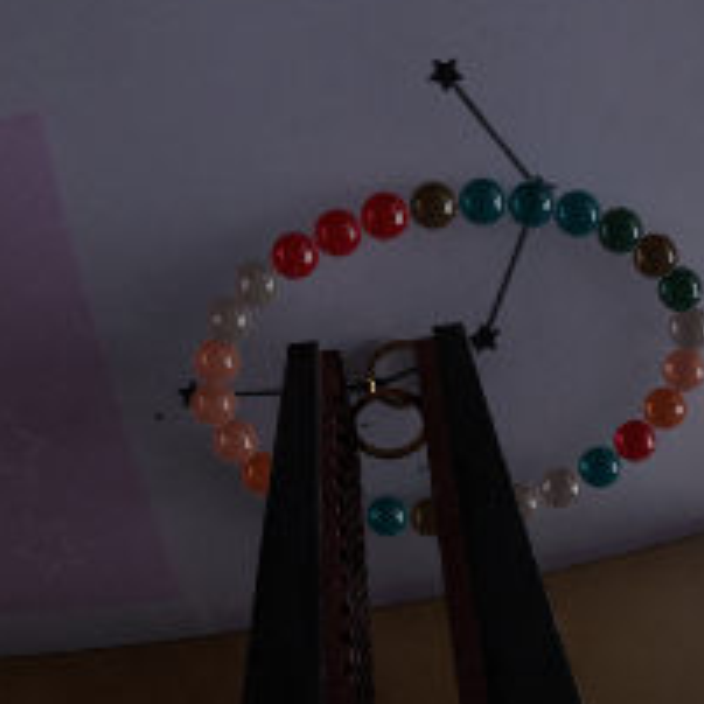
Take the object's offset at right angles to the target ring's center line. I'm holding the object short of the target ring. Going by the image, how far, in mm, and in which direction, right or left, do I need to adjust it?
3.8 mm, right
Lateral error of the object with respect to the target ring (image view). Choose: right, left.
Left
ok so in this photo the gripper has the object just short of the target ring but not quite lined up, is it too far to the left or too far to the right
too far to the left
